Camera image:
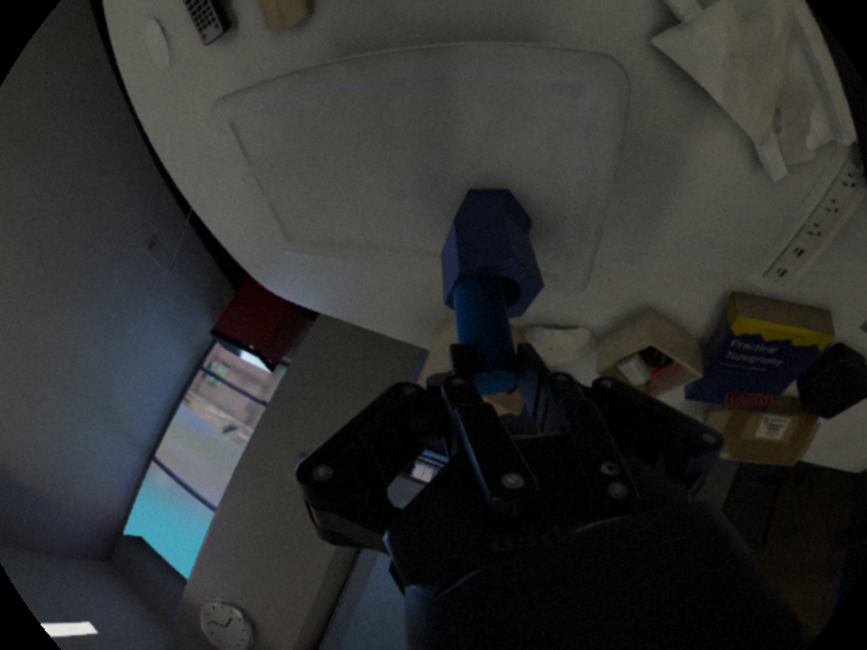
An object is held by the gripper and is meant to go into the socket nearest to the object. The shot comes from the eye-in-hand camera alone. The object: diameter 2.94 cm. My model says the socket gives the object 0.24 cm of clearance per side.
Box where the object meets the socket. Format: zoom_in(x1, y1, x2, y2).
zoom_in(390, 210, 590, 410)
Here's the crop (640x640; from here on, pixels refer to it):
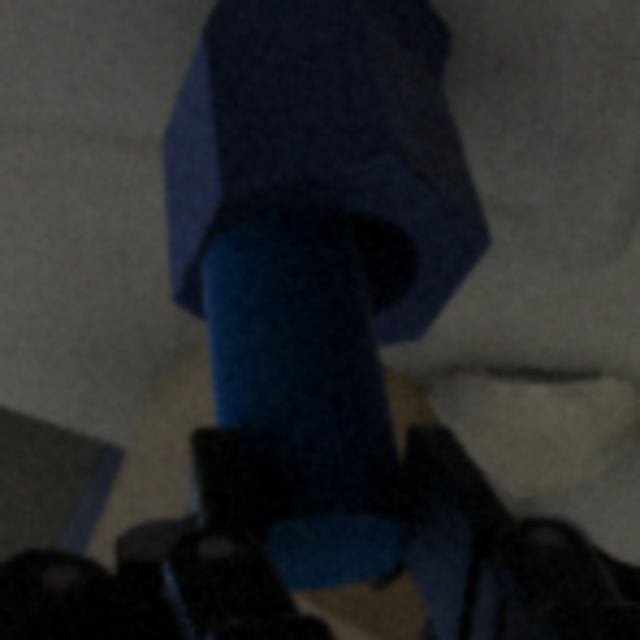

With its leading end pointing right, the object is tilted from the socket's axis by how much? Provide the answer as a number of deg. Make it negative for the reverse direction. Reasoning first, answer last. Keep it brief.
Leading end at (280, 262)
50 mm back along its center line: (314, 504)
If it were straight, that would be at (312, 502)
The difference has a component of 1.8 px right
At about 6.25 px/mm, that's 1.8 / 6.25 = 0.3 mm
Its tail end leans asin(0.3 / 50) = 0° that way
Answer: 0

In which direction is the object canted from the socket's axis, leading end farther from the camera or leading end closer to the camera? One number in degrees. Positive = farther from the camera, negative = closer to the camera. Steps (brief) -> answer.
If it were straight, the object would be seen about 50° from end-on
It's seen about 51° from end-on
Its tail end leans 51 - 50 = 1° farther from the camera, so its leading end points closer to the camera
Answer: -1

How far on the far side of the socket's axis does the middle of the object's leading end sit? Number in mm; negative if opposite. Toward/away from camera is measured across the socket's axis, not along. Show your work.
Leading end at (280, 262), socket at (332, 274)
Gap along the axis ≈ 1.8 mm
Pushed straight in, it lands at (279, 255)
Its miss has a component of 26.6 px closer to the camera
Scale that way ≈ 3.39 px/mm
Offset = 26.6 / 3.39 = 7.8 mm
Answer: -7.8
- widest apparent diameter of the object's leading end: 158 px
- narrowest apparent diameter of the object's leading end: 100 px
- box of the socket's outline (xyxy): [243, 212, 419, 328]
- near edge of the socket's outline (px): (323, 214)
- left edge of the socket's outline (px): (244, 287)
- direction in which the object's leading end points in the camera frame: [-0.04, -0.82, 0.56]
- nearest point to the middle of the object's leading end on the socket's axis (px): (333, 281)
